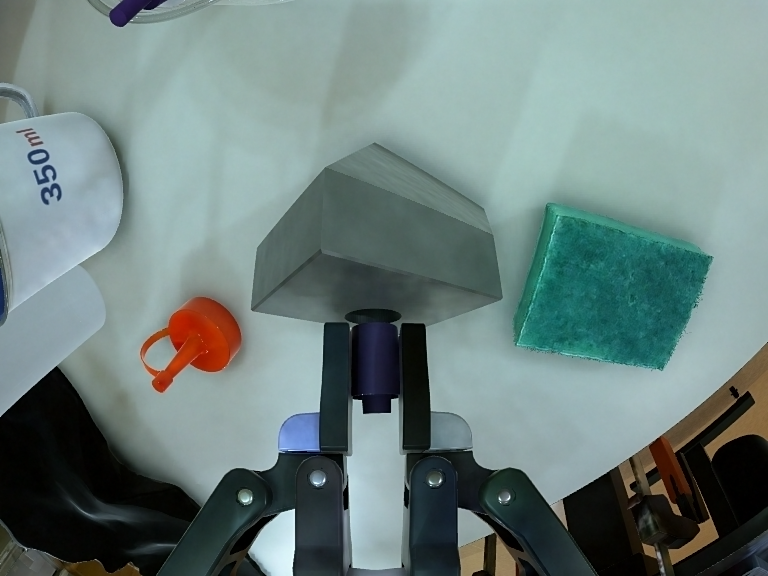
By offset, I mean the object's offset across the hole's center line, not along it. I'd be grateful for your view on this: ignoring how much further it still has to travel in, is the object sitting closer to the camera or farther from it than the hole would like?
farther
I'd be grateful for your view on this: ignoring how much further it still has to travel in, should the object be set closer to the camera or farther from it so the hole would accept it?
closer
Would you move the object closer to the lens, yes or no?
Yes
